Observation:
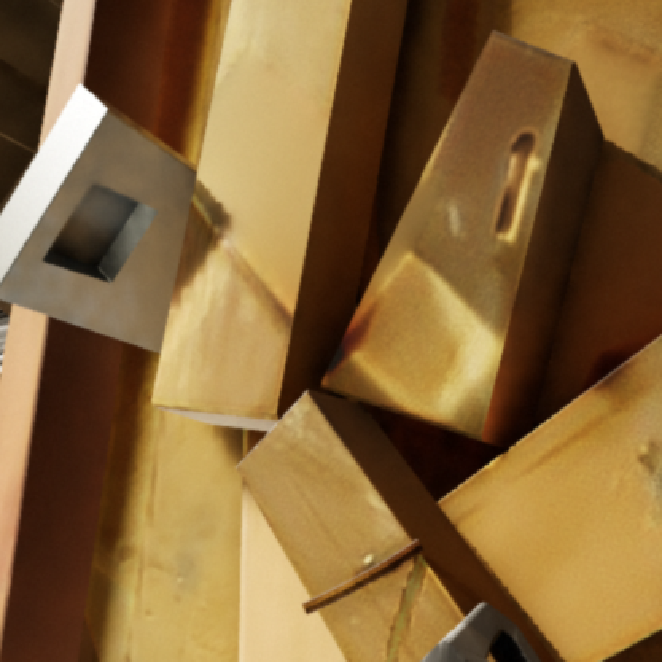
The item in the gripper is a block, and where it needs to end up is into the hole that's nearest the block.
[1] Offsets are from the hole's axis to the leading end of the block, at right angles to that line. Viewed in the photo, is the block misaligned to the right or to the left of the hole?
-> Right
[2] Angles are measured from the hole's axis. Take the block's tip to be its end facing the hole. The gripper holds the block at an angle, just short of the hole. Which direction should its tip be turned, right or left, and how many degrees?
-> Left, 8 degrees
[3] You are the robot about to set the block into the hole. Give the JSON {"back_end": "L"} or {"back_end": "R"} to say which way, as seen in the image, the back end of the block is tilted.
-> {"back_end": "L"}
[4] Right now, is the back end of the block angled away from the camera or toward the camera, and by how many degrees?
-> Toward the camera, 2 degrees
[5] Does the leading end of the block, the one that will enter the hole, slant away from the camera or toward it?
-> away
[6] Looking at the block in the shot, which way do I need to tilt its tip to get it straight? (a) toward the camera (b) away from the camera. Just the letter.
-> a
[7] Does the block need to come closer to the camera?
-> Yes.
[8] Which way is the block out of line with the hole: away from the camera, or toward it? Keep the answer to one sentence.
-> It is out of line away from the camera.
